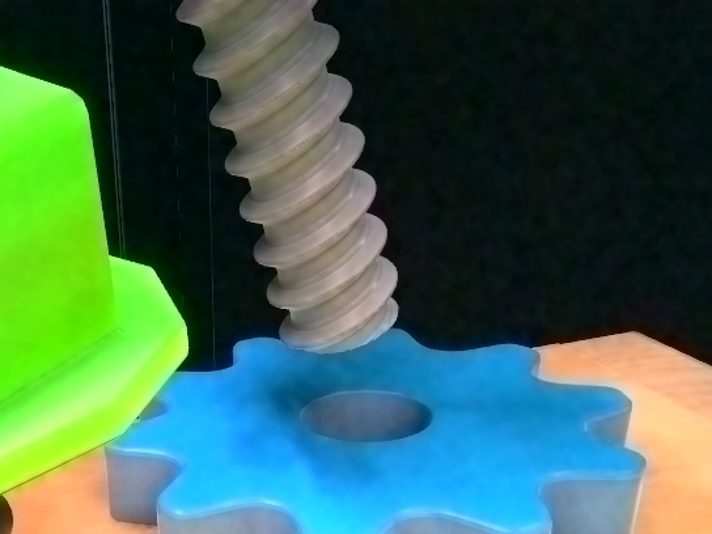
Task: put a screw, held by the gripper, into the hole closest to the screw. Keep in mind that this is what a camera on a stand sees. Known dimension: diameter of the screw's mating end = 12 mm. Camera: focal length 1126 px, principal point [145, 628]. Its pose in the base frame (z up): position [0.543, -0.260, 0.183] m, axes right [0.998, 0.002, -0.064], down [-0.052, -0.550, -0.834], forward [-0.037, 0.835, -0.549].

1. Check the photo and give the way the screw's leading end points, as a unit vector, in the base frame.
[0.29, 0.09, -0.95]
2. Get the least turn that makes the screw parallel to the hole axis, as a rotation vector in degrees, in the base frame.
[-5, 17, 0]
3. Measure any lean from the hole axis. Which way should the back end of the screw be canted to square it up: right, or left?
It should be canted right.
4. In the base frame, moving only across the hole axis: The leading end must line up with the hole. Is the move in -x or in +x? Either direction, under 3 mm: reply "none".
+x
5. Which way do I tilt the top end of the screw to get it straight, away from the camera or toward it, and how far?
Away from the camera, 8 degrees
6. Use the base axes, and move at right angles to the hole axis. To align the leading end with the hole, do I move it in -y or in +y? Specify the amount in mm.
+y, 6.9 mm
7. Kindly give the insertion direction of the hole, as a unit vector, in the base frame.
[0.00, 0.00, -1.00]
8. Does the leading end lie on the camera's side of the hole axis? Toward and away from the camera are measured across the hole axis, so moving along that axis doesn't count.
yes
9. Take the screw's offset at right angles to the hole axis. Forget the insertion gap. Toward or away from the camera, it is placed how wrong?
Too much toward the camera
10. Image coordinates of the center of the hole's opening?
[365, 414]
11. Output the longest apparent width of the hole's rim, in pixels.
132 px
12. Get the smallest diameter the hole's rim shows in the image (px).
51 px
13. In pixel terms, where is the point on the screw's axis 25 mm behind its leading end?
[259, 49]
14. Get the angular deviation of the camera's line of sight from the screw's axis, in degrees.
64°
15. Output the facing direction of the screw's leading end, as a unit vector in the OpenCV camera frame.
[0.35, 0.73, 0.58]
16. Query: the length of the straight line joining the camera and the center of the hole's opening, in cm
11.9 cm
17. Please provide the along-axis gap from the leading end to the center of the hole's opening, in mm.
11.3 mm
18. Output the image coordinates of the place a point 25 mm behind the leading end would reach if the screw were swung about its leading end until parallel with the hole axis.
[350, 22]
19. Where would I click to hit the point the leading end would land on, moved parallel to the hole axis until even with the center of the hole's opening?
[336, 444]
